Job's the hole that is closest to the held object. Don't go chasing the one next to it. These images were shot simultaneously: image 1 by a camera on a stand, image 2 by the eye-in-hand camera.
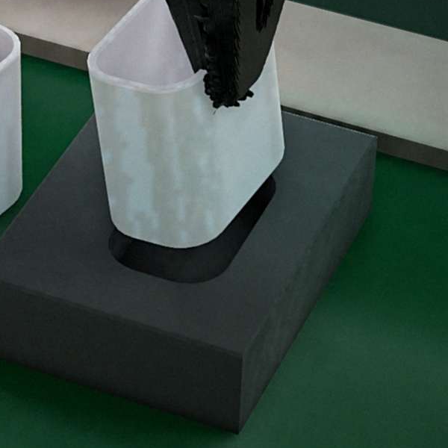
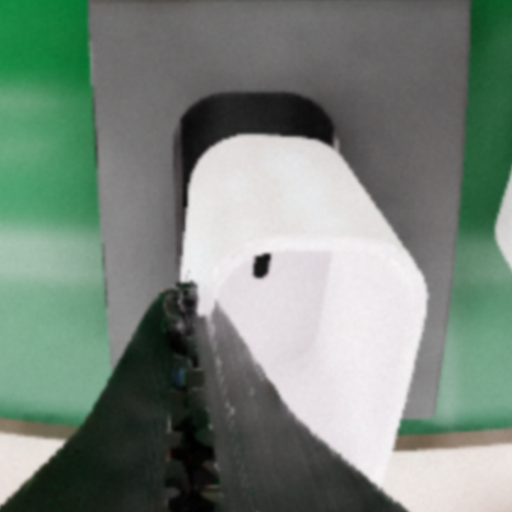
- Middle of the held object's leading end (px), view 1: x=198, y=185
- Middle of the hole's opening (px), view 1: x=193, y=214
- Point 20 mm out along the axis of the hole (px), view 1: x=196, y=142
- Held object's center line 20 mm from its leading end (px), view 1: x=189, y=111
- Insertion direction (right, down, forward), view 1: [0.00, 0.78, 0.63]
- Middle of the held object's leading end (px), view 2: x=261, y=259
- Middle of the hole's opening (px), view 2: x=255, y=220
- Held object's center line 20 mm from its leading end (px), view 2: x=276, y=317
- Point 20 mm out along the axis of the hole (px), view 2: x=251, y=274
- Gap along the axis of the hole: 0.004 m
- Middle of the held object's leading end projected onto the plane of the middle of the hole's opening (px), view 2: x=262, y=250
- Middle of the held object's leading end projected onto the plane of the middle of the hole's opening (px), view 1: x=198, y=197
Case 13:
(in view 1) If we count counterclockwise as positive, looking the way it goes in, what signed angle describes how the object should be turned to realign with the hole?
7°
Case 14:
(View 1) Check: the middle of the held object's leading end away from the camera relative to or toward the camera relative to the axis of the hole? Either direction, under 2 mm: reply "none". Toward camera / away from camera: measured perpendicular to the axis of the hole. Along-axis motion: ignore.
Away
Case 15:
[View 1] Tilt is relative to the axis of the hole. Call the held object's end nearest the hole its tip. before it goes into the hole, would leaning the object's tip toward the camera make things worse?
yes
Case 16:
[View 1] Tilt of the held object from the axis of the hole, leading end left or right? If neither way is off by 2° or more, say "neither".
Right
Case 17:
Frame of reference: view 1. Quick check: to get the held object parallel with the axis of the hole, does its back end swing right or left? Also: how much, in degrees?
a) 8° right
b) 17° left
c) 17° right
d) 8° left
a
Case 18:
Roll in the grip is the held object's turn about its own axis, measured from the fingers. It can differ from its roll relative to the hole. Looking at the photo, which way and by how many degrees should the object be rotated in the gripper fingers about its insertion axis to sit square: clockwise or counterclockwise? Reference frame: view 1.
counterclockwise, 7°
